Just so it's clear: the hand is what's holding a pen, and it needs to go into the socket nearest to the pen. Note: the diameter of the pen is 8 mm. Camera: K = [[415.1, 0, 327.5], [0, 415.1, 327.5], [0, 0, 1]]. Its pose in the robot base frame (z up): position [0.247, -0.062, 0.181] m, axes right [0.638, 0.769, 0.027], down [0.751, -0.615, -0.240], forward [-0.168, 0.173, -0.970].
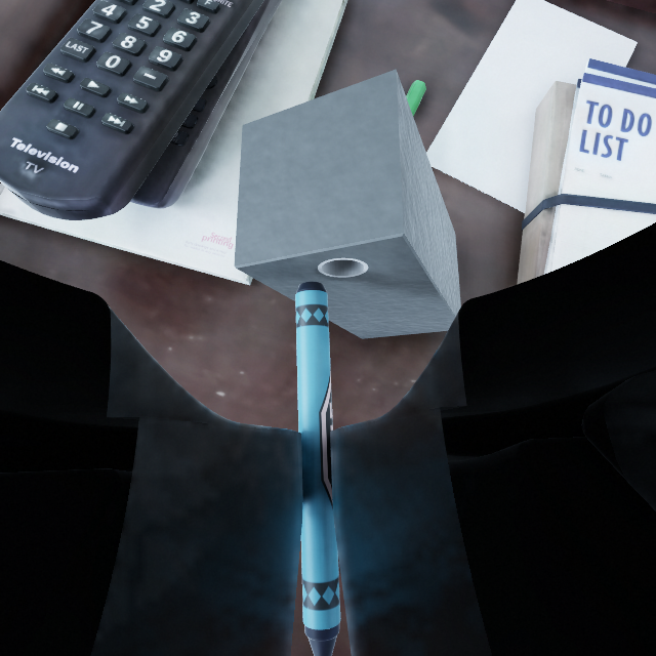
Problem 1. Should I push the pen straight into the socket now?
Not yet. Tilt the pen's back end 2 degrees to the left, pivoting on its leading end. Shift the pen 8 mm to the right. Then push it straight in.
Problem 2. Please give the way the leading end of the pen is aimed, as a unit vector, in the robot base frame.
[-0.79, 0.61, 0.03]
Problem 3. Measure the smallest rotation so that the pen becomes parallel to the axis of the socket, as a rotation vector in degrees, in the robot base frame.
[-1, -1, -2]
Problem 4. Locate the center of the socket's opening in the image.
(342, 268)
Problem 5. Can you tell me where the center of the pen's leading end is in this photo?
(311, 283)
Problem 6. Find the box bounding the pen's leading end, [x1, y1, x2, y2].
[297, 278, 324, 287]
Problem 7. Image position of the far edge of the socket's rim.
(342, 276)
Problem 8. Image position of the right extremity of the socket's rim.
(364, 268)
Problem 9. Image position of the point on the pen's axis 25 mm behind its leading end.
(314, 383)
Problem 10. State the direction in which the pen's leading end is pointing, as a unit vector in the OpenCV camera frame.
[-0.04, -0.98, 0.21]
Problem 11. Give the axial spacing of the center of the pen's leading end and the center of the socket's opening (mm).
4 mm
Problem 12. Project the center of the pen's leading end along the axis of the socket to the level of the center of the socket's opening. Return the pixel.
(311, 268)
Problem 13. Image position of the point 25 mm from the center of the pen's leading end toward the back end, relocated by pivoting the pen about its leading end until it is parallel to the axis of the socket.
(309, 383)
